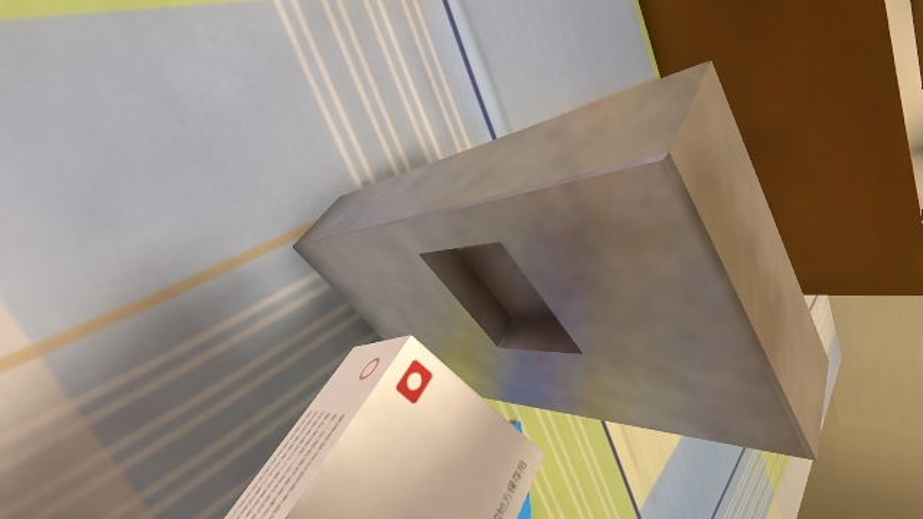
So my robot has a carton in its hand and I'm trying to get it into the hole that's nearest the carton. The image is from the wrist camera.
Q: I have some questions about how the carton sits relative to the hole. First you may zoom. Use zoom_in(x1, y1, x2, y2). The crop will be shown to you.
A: zoom_in(260, 119, 660, 519)
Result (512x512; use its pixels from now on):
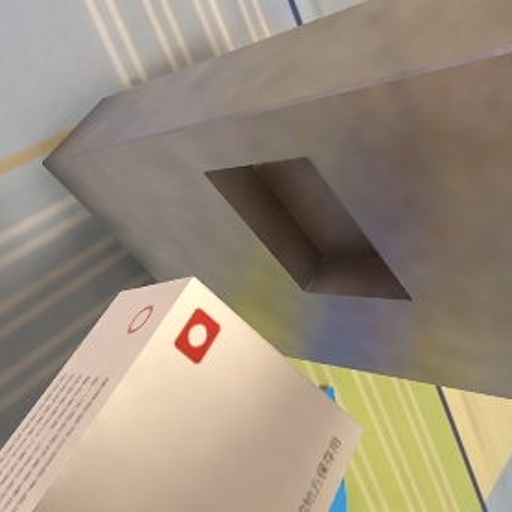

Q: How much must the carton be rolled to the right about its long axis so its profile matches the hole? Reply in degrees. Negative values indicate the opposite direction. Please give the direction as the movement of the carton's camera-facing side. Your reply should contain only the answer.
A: 12

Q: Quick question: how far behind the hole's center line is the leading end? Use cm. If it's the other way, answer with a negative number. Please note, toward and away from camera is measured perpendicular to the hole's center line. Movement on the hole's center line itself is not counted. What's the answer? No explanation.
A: -0.52

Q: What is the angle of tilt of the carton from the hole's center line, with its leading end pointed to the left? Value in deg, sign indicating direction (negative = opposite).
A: 0
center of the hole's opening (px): [305, 235]
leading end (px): [235, 355]
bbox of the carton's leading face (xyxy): [120, 273, 366, 428]
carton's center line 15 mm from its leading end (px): [183, 442]
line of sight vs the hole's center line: 61°
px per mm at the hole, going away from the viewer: 2.6
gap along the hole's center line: 2.79 cm
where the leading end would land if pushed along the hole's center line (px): [313, 223]
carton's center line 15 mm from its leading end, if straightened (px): [183, 442]
